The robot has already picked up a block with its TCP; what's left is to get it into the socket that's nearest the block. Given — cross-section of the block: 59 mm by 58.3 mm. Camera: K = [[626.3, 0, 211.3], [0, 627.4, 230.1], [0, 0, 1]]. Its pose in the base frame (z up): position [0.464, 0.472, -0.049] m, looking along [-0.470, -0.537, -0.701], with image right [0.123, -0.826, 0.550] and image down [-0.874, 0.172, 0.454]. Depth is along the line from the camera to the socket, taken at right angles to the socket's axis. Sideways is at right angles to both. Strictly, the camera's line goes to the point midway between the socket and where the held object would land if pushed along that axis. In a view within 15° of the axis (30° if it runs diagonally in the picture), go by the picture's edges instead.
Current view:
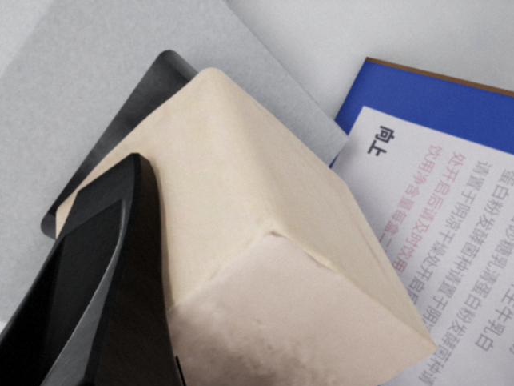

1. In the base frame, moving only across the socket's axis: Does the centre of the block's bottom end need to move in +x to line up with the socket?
no
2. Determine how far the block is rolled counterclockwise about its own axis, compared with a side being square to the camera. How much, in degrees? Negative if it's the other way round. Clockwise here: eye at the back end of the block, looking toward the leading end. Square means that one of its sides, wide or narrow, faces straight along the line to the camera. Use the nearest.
30
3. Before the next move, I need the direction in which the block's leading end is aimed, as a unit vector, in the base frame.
[0.22, -0.34, -0.91]
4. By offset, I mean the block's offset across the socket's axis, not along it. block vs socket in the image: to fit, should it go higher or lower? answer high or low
low
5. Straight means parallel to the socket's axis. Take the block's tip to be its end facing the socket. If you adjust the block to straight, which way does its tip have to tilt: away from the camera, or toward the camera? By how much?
Toward the camera, 8 degrees
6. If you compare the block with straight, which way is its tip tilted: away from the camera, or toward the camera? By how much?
Away from the camera, 8 degrees
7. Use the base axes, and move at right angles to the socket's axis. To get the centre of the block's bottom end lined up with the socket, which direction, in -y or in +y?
+y
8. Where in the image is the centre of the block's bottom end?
(204, 194)
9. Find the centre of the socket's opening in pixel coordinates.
(173, 187)
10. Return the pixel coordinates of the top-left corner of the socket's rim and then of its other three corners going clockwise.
(166, 43), (285, 152), (178, 299), (34, 230)
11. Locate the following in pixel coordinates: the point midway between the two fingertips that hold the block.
(215, 246)
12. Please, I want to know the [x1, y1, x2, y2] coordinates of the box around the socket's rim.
[34, 43, 285, 299]
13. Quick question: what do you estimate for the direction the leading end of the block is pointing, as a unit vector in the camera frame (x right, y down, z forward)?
[-0.19, -0.67, 0.72]
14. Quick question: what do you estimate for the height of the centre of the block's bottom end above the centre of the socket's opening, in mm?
14 mm
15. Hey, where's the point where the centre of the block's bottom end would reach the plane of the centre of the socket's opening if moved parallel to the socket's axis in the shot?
(178, 175)
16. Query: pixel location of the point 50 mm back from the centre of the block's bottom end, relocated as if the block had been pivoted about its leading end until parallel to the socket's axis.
(327, 289)
